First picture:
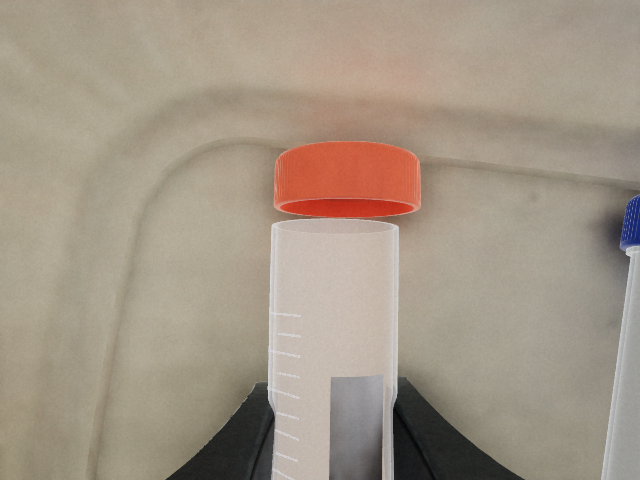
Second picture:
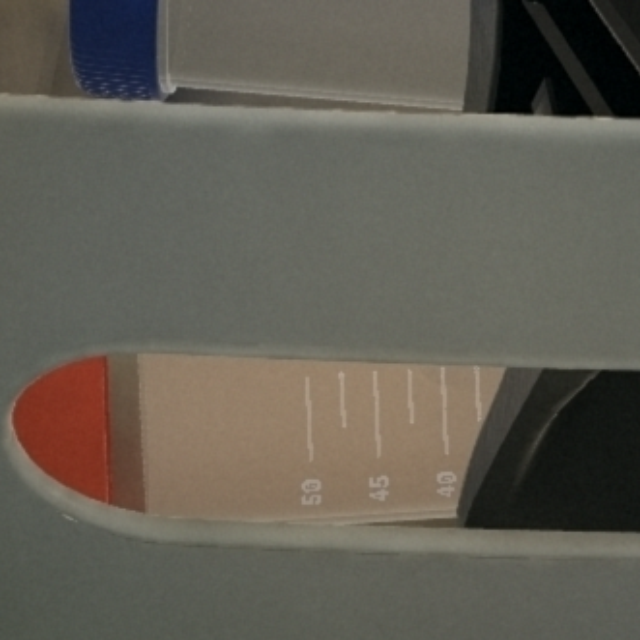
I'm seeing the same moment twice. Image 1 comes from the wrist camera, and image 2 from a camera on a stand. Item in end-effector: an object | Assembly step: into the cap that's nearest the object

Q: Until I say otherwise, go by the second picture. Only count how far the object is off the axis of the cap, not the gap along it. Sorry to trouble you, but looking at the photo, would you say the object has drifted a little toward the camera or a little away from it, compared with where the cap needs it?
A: toward
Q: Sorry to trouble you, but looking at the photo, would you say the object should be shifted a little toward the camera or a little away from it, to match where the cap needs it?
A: away
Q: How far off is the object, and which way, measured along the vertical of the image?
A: 1.0 mm toward the bottom
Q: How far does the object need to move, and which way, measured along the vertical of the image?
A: 1.0 mm toward the top
